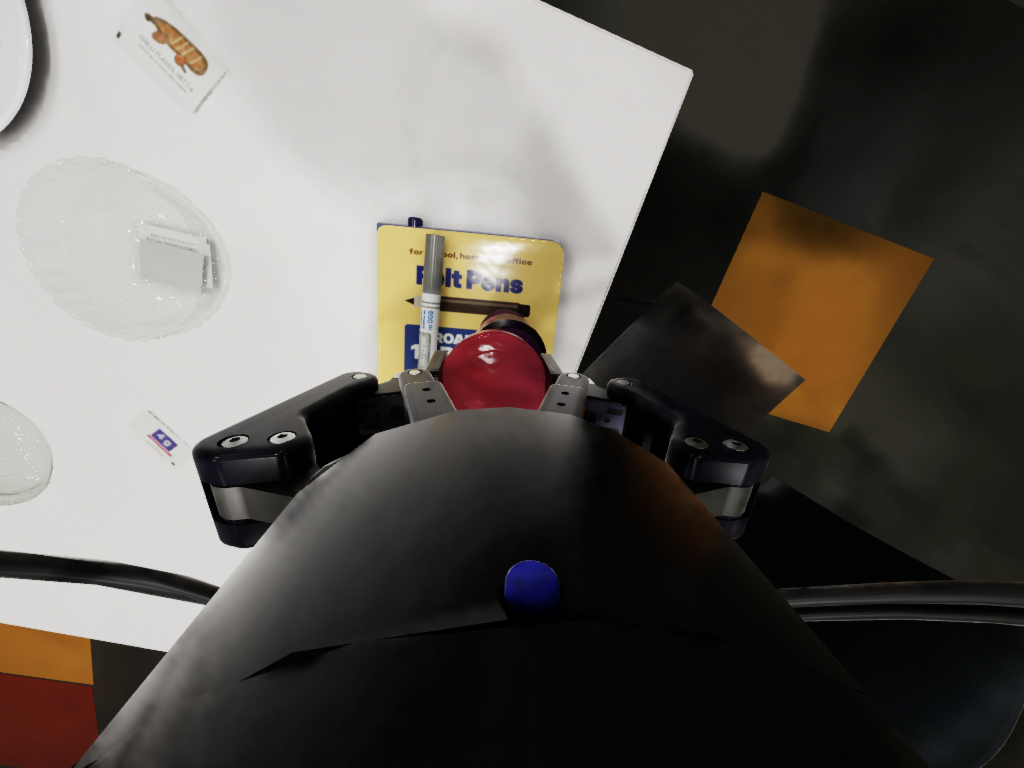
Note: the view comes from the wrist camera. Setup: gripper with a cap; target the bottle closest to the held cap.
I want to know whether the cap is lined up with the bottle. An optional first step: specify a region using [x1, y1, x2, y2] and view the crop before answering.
[390, 250, 580, 440]
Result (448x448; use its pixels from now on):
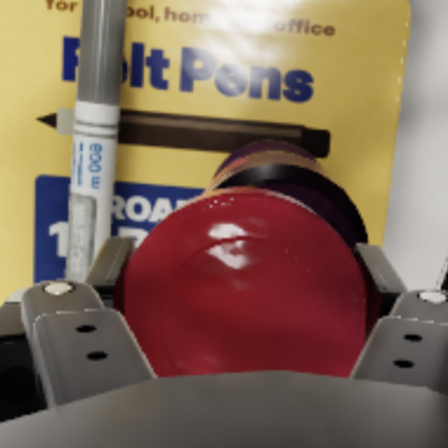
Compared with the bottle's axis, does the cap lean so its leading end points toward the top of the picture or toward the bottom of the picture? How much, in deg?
5.1 deg down
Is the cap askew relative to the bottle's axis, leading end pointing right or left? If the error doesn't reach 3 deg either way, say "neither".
neither
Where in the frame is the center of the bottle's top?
(279, 266)
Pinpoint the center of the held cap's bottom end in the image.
(243, 302)
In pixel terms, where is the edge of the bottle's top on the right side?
(362, 265)
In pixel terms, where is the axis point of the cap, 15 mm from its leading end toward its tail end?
(244, 316)
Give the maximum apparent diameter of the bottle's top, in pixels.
165
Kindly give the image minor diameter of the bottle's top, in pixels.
158
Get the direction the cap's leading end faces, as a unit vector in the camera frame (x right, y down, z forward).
[-0.06, -0.20, 0.98]
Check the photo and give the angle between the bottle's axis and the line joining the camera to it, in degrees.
13.2
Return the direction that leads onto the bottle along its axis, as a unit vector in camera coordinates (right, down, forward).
[-0.04, -0.28, 0.96]
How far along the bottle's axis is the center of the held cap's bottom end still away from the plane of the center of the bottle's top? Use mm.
Can't tell exactly when looking along the axis: probably 20 to 41 mm. A look from the side would settle it.
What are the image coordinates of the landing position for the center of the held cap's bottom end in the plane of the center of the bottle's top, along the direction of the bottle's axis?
(244, 268)
